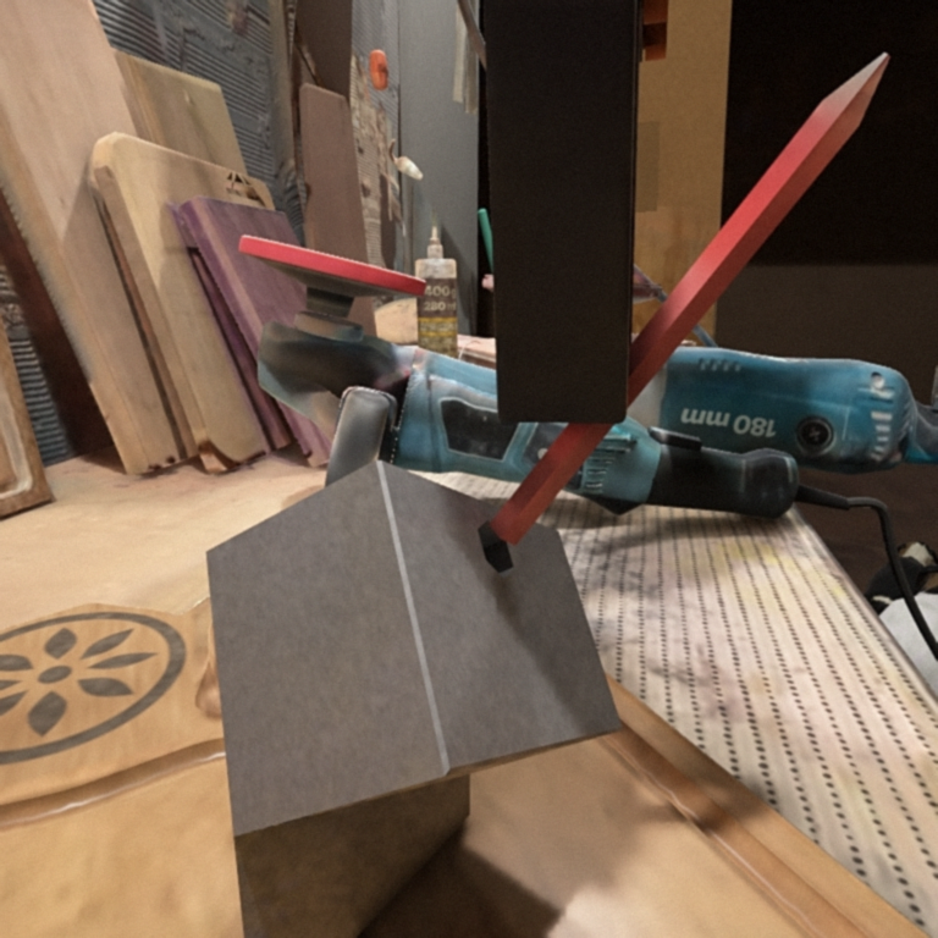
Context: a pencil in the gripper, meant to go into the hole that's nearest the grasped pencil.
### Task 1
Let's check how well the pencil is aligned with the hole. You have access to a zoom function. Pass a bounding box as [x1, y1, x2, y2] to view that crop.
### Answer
[460, 410, 670, 620]
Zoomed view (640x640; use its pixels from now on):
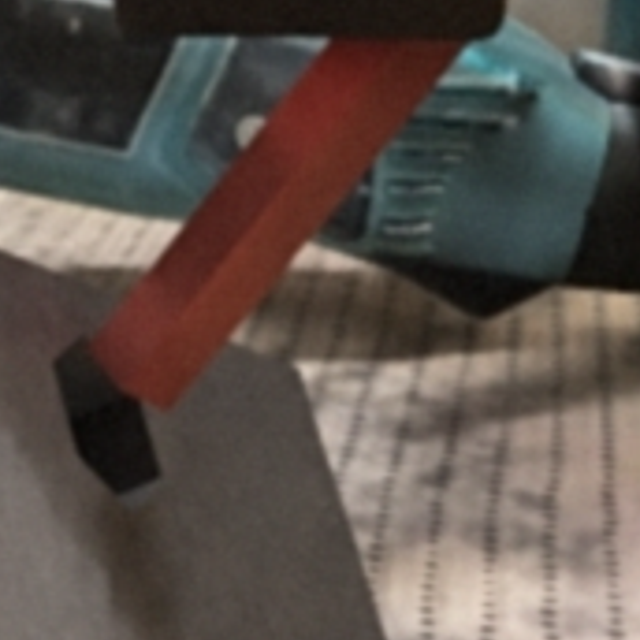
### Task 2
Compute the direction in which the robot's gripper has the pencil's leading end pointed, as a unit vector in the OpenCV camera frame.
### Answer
[-0.57, 0.76, 0.33]
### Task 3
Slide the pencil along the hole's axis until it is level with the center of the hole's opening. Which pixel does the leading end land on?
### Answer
(106, 383)
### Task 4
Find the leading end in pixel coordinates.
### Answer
(133, 371)
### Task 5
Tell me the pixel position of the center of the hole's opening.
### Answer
(108, 421)
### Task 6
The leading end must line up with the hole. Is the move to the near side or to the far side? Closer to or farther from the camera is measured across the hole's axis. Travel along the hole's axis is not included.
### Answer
Near side
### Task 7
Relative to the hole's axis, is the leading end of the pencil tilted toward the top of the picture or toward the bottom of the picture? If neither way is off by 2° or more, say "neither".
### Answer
Down
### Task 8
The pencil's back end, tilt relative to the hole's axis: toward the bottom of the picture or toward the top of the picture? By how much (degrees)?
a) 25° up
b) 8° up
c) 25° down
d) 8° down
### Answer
a
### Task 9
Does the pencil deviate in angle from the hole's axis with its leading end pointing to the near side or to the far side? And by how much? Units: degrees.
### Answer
Far side, 2°
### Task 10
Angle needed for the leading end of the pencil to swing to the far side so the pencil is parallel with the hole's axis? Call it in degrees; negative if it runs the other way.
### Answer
-2
